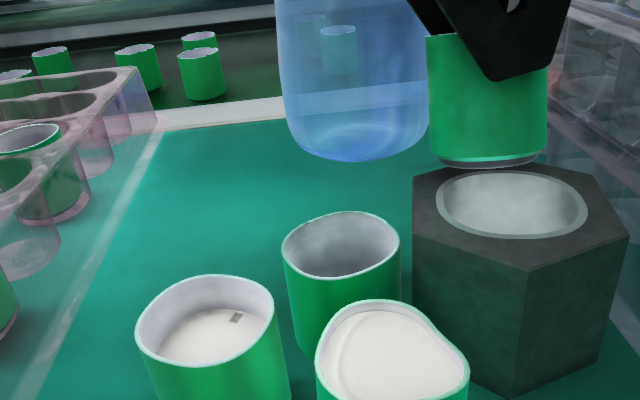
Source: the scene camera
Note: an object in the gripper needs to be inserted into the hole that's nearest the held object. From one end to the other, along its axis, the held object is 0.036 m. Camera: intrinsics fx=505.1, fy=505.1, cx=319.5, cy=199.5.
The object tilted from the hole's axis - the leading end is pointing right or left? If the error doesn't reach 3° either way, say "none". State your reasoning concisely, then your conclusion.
Leading end at x=486, y=161
20 mm back along its center line: x=485, y=89
If it were straight, that would be at x=491, y=93
The difference has a component of 7.4 px left
At about 3.93 px/mm, that's 7.4 / 3.93 = 1.9 mm
Its top leans asin(1.9 / 20) = 5° that way, so its leading end points right
=> Right
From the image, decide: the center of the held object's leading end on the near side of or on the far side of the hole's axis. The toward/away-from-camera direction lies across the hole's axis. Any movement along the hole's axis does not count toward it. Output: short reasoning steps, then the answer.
Leading end at x=486, y=161, hole at x=508, y=200
Gap along the axis ≈ 2.9 mm
Pushed straight in, it lands at x=485, y=170
Its miss has a component of 29.0 px to the far side
Scale that way ≈ 1.8 px/mm
Offset = 29.0 / 1.8 = 16.1 mm
=> Far side
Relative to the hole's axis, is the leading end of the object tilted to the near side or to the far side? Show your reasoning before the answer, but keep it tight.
If it were straight, the object would be seen about 63° from end-on
It's seen about 76° from end-on
Its top leans 76 - 63 = 13° to the far side, so its leading end points to the near side
=> Near side
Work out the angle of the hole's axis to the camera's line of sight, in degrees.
59°
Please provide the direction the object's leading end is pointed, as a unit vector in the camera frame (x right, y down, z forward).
[0.11, 0.95, 0.29]
